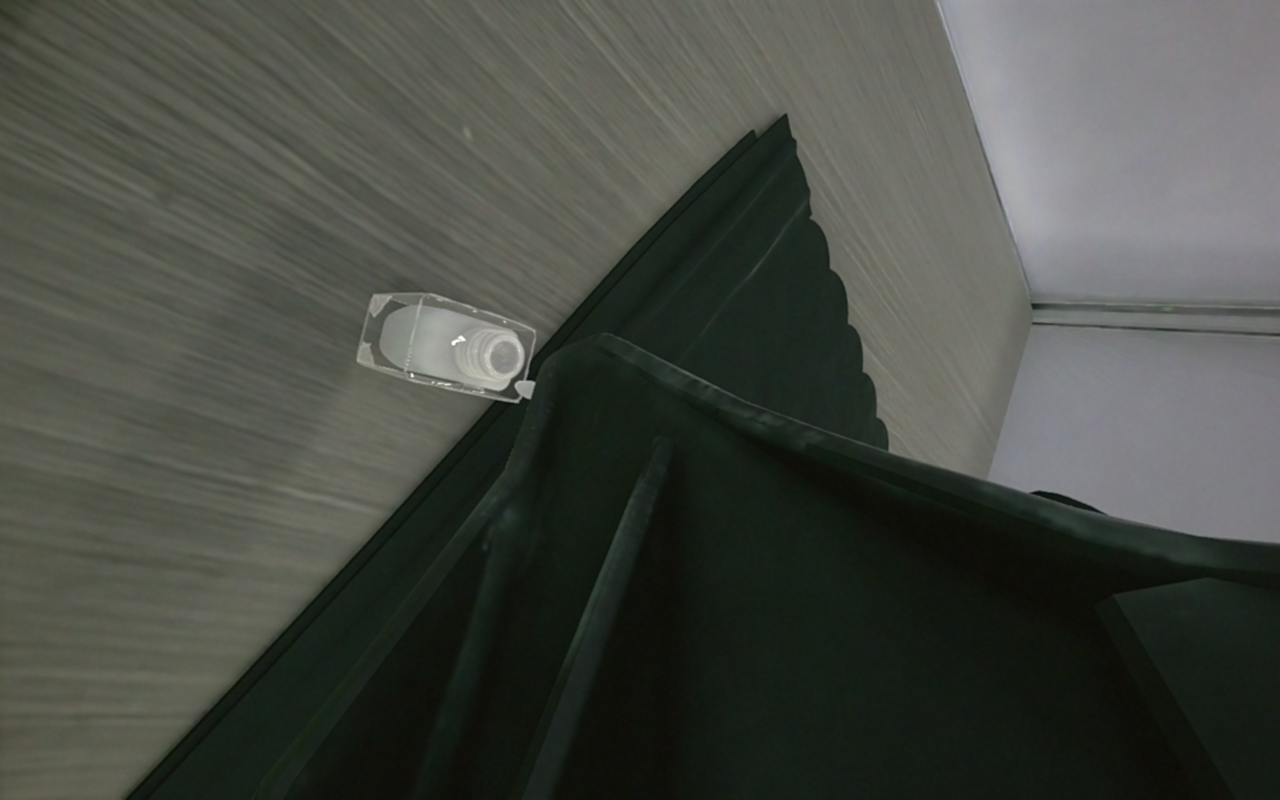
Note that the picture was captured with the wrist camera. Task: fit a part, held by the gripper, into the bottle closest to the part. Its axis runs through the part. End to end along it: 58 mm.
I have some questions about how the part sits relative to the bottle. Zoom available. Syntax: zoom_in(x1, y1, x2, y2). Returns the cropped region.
zoom_in(460, 320, 590, 450)
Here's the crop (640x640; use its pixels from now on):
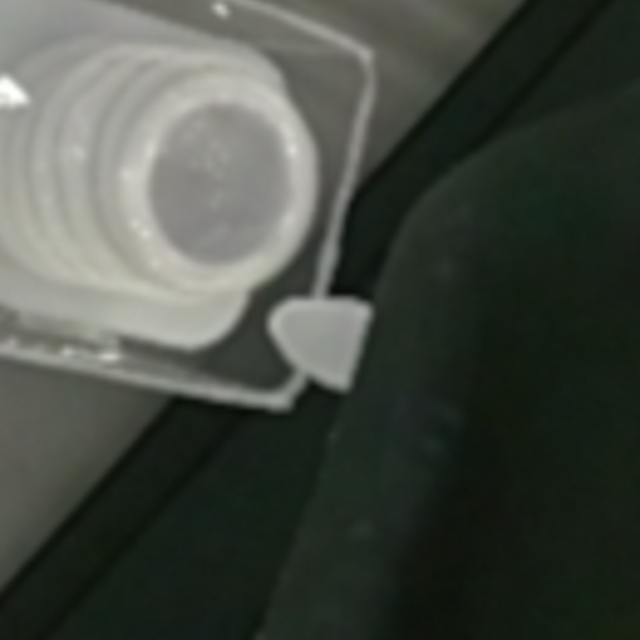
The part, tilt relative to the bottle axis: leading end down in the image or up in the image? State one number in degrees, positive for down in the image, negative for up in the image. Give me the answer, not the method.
-6
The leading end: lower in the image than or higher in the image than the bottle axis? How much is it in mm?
lower, 5.6 mm
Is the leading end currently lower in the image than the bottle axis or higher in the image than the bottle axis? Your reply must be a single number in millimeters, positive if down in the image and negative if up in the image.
5.6
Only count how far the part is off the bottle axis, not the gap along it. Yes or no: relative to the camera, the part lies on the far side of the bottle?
Yes
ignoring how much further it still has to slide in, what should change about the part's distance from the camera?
make it closer
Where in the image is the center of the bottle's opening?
(224, 183)
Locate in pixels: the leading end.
(293, 321)
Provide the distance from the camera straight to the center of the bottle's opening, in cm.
13.5 cm
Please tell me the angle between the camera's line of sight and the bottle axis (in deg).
32°
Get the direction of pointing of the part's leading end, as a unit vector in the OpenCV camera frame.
[-0.65, -0.23, 0.72]
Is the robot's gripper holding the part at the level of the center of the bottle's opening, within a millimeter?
yes
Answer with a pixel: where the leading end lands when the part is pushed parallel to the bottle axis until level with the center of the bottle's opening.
(286, 320)
